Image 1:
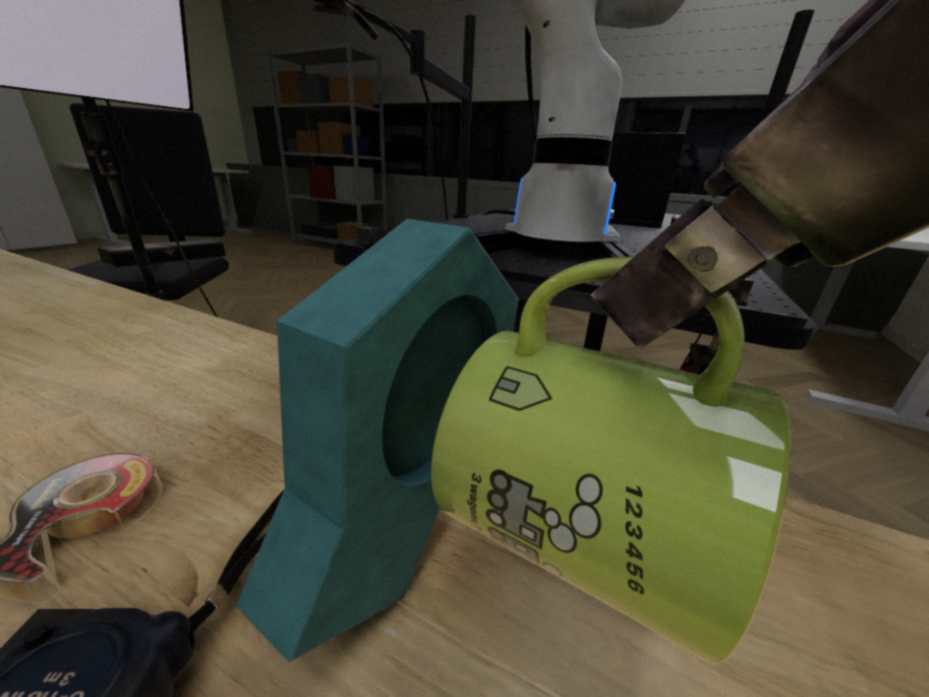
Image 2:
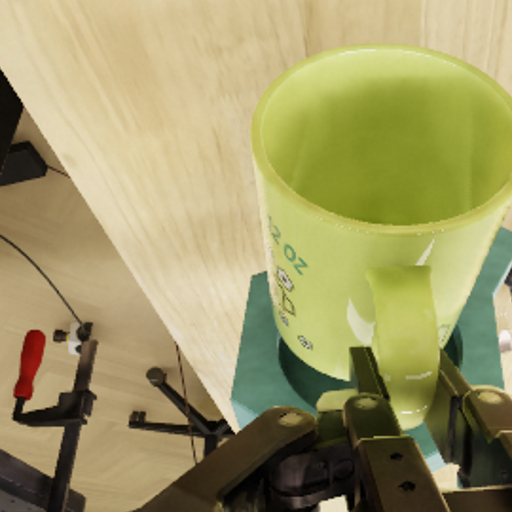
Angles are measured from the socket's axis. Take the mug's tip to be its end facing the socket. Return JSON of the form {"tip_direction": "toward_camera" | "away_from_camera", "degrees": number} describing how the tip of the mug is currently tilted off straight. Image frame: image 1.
{"tip_direction": "away_from_camera", "degrees": 2}

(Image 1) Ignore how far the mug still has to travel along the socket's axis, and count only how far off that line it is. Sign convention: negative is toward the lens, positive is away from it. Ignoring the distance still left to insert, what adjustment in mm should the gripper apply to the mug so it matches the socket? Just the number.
-8.8

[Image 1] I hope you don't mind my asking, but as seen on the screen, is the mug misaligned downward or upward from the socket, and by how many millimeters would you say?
Downward, 6.4 mm

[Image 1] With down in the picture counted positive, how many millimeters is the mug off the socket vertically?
6.4 mm

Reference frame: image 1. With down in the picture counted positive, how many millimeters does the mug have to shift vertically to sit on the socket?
-6.4 mm
